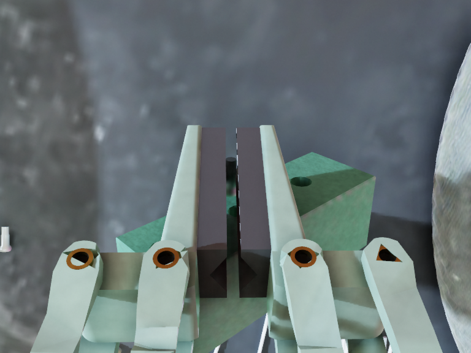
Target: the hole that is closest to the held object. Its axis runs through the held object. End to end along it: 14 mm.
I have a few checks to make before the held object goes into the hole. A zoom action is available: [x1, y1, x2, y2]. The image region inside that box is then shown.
[200, 120, 310, 230]
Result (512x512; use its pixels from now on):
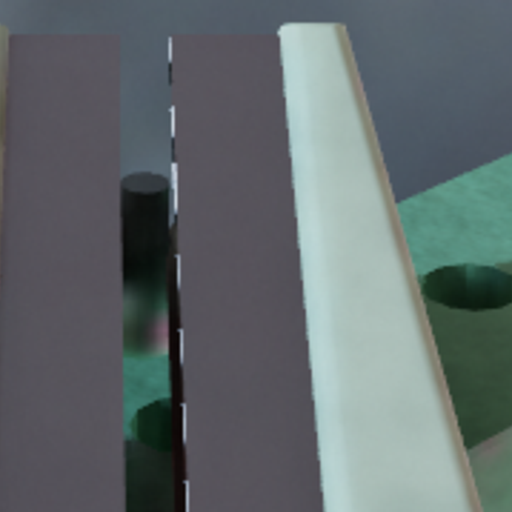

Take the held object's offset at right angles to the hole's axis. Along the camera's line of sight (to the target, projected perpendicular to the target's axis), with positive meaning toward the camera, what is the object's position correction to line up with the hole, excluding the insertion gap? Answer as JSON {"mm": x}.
{"mm": 5.2}

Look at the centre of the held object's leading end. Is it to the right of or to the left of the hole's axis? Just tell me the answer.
Left

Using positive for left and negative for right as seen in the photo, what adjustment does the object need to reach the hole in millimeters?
-3.3 mm

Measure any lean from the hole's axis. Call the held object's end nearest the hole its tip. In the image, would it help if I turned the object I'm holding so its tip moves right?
Yes

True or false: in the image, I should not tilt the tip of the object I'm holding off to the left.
True

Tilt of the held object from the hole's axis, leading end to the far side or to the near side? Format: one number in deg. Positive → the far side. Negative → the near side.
0
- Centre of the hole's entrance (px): (186, 424)
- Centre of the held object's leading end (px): (141, 345)
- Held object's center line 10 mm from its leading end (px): (144, 226)
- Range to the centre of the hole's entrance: 17.2 cm
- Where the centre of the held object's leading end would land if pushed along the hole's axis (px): (141, 389)
